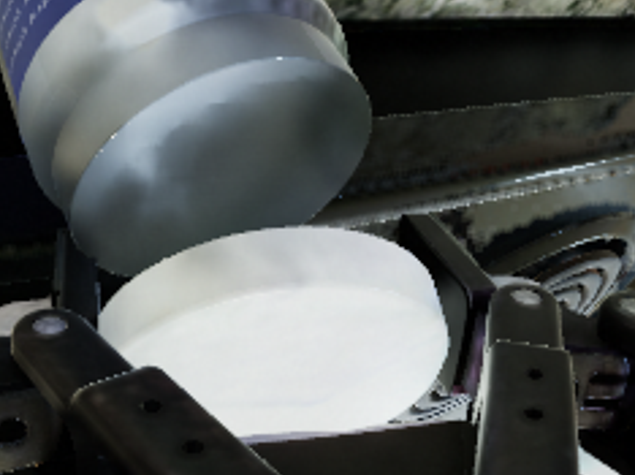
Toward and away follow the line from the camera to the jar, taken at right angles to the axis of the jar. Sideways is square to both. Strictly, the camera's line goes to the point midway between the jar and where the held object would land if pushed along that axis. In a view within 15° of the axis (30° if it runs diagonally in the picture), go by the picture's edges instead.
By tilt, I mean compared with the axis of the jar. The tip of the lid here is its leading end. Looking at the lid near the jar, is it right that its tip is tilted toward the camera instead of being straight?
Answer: No
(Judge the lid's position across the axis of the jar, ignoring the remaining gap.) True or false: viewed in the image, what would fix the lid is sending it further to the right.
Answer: True
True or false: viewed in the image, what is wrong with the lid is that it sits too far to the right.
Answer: False
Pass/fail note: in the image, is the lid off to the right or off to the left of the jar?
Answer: Off to the left
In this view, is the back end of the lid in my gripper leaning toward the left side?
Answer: Yes
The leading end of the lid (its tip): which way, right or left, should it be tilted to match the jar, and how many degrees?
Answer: Left, 12°
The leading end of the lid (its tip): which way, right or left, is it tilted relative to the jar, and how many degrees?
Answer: Right, 12°
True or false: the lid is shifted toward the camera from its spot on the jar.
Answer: False
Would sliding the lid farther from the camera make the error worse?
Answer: Yes
